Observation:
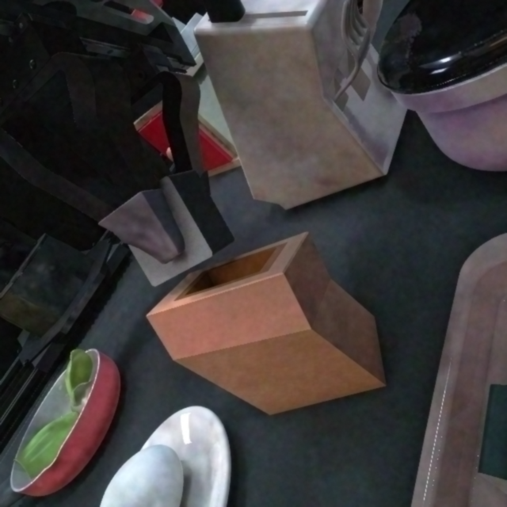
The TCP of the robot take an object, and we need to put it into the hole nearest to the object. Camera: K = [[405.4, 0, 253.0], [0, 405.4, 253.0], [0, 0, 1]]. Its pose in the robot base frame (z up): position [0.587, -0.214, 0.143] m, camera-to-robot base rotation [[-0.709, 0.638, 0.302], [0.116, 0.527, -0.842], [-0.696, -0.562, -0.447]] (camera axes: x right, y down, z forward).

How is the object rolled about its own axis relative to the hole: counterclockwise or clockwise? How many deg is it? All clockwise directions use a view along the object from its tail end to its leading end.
counterclockwise, 1°
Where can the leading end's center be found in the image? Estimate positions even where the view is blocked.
(194, 264)
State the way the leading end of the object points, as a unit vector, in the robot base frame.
[0.23, 0.44, -0.87]
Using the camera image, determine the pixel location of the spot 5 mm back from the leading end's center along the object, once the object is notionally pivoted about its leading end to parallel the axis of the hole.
(189, 254)
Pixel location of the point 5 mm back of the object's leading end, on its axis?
(189, 254)
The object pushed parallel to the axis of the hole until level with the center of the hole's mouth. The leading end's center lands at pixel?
(202, 278)
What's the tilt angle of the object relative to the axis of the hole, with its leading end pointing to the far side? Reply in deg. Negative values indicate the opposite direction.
-9
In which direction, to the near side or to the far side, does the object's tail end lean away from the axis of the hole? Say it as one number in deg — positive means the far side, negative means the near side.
+9
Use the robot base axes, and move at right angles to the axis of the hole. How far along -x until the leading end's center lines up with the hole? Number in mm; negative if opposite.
+15.3
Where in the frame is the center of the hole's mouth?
(230, 271)
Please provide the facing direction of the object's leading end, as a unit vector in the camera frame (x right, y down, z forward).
[0.49, 0.87, 0.09]
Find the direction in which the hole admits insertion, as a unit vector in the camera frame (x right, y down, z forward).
[0.44, 0.86, 0.25]
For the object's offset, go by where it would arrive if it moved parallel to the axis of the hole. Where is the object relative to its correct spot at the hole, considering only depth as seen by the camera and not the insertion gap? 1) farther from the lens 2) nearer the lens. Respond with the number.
1
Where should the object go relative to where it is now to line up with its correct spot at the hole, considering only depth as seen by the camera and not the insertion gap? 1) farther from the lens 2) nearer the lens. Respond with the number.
2
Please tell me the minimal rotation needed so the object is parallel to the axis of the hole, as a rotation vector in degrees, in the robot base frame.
[-8, -3, -4]
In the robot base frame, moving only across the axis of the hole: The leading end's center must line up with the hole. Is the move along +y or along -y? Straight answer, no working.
+y
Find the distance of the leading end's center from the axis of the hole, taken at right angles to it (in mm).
18.3 mm
